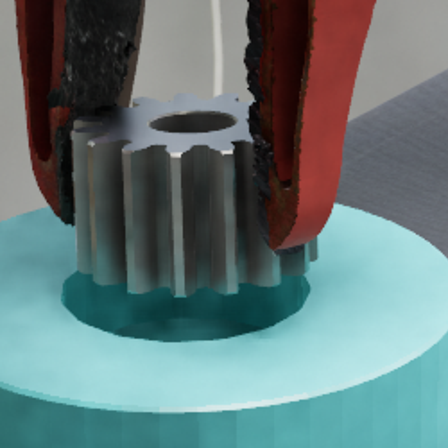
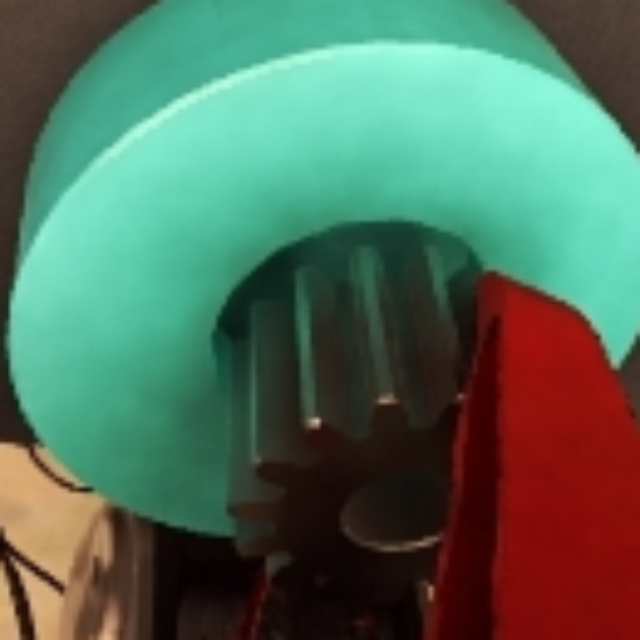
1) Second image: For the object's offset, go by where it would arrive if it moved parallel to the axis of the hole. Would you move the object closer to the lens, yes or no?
No
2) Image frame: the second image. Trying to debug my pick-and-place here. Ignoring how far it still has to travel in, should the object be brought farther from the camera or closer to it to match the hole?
Farther
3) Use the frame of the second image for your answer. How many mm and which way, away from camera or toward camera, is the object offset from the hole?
2 mm toward the camera.
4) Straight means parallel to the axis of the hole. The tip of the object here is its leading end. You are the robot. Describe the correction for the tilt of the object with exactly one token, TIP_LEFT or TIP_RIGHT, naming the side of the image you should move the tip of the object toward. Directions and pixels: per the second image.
TIP_LEFT
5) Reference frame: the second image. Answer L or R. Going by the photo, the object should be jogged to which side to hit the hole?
L
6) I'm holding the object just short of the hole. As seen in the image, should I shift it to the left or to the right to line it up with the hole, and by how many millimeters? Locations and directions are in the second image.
To the left, 2 mm
